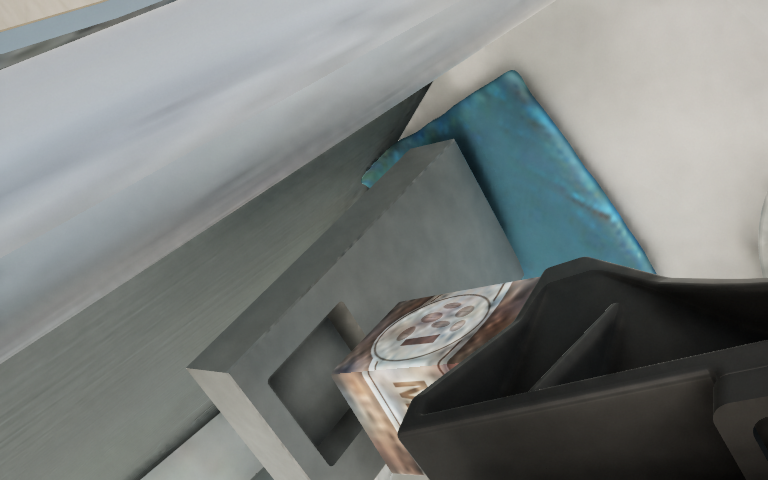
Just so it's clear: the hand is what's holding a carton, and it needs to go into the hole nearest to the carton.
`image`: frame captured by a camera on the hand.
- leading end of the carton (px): (397, 384)
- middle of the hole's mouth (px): (336, 382)
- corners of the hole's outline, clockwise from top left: (341, 299), (397, 383), (331, 468), (265, 381)
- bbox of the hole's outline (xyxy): [265, 299, 397, 468]
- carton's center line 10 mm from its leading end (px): (421, 383)
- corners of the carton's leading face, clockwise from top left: (401, 299), (456, 394), (393, 476), (329, 373)
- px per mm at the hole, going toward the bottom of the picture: 3.1
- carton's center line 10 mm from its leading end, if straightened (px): (420, 387)
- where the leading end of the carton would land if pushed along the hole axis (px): (347, 379)
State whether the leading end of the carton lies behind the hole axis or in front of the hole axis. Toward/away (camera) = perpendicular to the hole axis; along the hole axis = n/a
behind
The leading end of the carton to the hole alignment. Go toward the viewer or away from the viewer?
toward
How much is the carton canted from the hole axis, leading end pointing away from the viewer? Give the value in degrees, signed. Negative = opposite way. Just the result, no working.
0
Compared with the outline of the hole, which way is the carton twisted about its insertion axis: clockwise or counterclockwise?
It's twisted clockwise.
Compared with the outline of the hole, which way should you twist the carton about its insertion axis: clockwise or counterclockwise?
Twist it counterclockwise.
